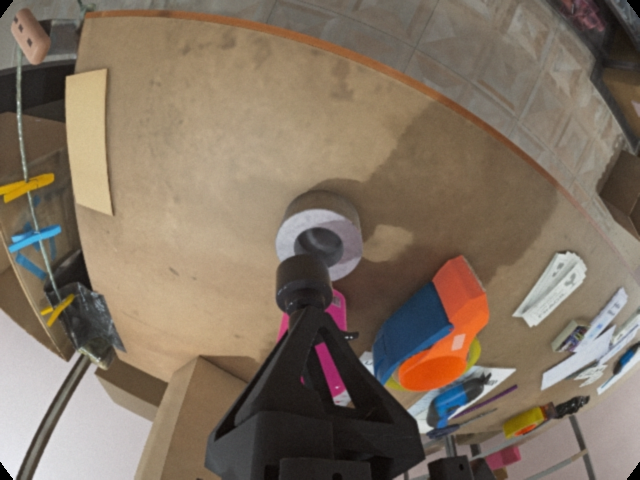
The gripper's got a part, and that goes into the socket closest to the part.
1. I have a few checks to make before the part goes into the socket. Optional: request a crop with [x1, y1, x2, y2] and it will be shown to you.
[260, 210, 380, 330]
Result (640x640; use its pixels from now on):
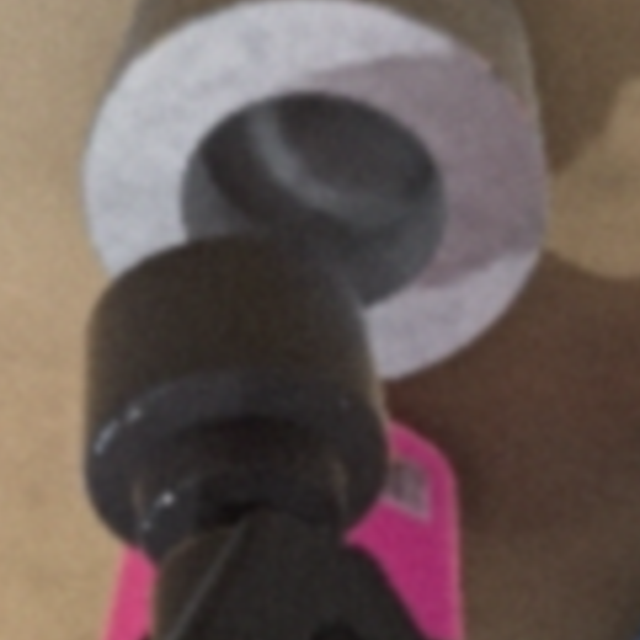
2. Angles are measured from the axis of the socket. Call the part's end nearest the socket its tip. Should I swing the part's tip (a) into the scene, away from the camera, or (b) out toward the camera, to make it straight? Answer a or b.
a
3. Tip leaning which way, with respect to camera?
Toward the camera.
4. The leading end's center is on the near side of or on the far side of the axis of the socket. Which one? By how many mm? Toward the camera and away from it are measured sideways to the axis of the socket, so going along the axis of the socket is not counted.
far side, 5.9 mm
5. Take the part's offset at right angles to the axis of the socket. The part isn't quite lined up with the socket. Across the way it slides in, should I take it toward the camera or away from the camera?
toward
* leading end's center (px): [226, 347]
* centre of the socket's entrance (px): [312, 209]
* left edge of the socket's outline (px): [179, 191]
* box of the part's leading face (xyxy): [83, 236, 367, 443]
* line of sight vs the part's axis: 43.5°
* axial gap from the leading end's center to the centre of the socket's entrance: 24.0 mm
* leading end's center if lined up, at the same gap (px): [300, 319]
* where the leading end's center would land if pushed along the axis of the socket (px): [244, 236]
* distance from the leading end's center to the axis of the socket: 10.4 mm
